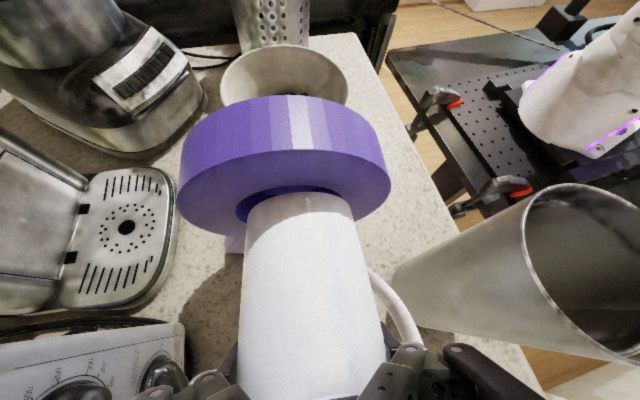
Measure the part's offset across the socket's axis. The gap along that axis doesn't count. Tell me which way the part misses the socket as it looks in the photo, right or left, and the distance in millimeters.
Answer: Right, 6.1 millimeters
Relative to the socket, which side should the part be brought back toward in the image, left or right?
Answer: Left
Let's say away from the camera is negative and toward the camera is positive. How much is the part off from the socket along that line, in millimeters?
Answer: +7.0 mm
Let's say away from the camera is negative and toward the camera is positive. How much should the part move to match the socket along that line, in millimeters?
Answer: -7.0 mm
